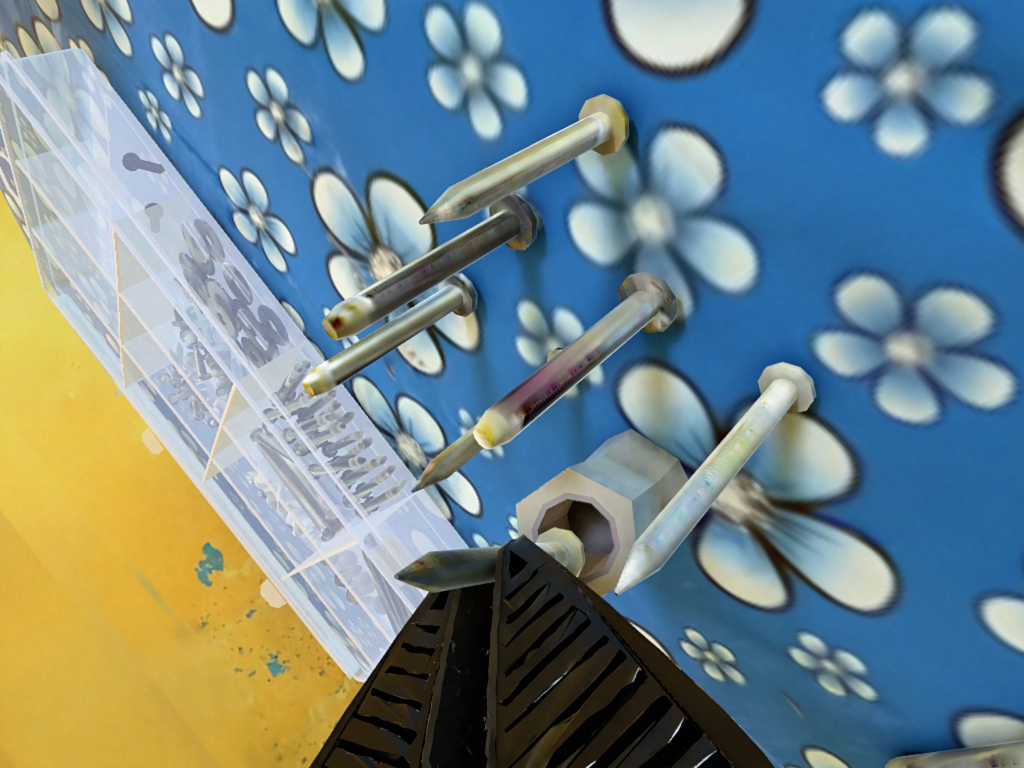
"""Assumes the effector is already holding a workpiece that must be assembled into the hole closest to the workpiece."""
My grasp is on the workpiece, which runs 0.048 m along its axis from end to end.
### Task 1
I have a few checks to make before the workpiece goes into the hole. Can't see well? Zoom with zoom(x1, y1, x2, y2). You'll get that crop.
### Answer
zoom(470, 490, 660, 680)
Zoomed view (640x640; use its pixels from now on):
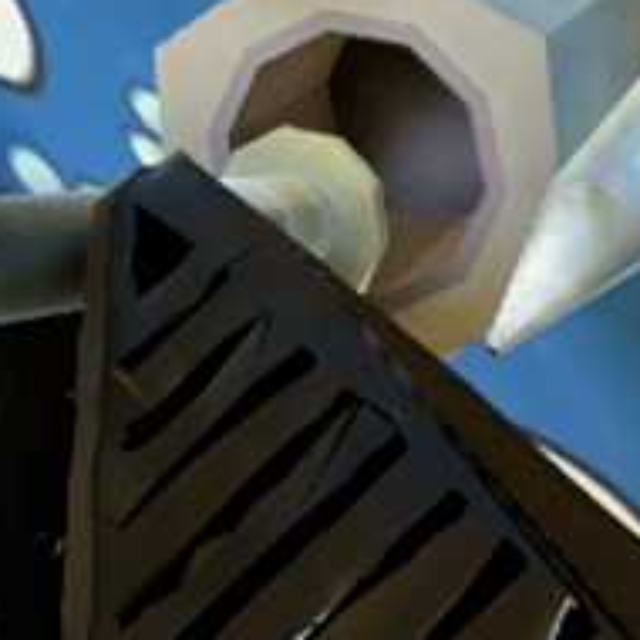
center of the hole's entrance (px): (353, 162)
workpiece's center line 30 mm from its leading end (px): (30, 255)
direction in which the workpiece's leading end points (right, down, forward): [0.43, 0.18, 0.88]
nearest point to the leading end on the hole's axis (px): (346, 167)
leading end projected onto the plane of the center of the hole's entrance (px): (321, 213)

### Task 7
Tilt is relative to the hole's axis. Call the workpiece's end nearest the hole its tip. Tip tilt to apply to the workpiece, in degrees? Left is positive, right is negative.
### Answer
+5°

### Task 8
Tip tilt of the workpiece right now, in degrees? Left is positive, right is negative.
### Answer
-5°

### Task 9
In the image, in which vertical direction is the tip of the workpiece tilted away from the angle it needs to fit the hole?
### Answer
Down

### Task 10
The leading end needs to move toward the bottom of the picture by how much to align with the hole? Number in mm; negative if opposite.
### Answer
-3
